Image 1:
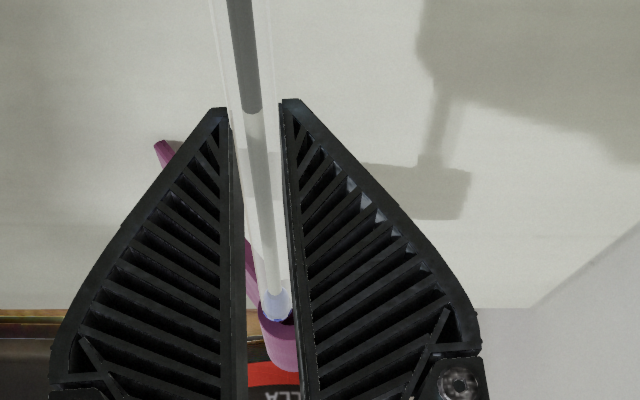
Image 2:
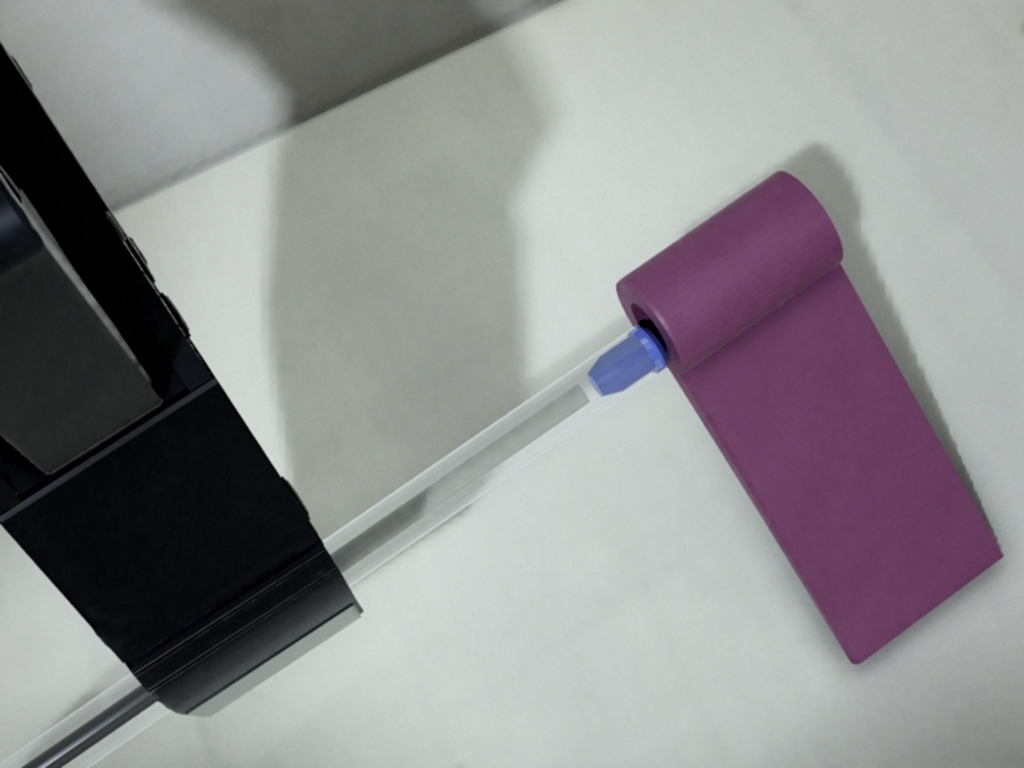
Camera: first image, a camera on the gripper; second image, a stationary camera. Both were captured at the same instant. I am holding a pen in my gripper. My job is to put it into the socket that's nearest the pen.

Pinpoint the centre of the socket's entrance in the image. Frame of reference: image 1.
[290, 308]
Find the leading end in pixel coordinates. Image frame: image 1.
[277, 308]
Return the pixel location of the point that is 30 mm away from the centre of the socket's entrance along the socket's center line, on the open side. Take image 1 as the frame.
[283, 262]
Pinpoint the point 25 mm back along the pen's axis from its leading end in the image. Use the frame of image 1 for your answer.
[272, 268]
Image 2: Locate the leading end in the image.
[656, 343]
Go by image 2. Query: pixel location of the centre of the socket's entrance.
[648, 328]
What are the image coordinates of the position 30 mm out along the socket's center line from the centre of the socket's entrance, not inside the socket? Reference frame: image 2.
[482, 444]
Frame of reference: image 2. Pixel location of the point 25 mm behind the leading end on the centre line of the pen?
[515, 440]
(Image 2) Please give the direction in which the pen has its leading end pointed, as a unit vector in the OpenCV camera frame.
[0.82, -0.56, 0.12]
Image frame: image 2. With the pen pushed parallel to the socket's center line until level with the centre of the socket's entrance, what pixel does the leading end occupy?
[660, 339]
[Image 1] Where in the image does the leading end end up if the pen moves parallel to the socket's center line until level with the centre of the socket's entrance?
[277, 309]
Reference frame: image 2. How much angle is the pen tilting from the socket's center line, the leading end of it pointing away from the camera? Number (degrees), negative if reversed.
-1
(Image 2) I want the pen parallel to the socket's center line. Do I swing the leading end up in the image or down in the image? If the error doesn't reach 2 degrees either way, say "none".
none
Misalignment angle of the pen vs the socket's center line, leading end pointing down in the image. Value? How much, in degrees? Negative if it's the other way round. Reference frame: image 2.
0
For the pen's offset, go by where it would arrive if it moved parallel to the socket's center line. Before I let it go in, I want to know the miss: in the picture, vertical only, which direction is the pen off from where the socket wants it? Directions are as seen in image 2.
Down
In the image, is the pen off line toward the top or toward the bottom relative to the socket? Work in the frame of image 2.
Toward the bottom
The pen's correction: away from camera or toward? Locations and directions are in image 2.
Away from the camera.
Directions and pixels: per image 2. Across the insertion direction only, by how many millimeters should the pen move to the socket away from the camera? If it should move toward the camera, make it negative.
+2.0 mm
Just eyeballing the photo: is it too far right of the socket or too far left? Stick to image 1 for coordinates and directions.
It's too far left.
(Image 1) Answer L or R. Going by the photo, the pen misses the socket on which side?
L
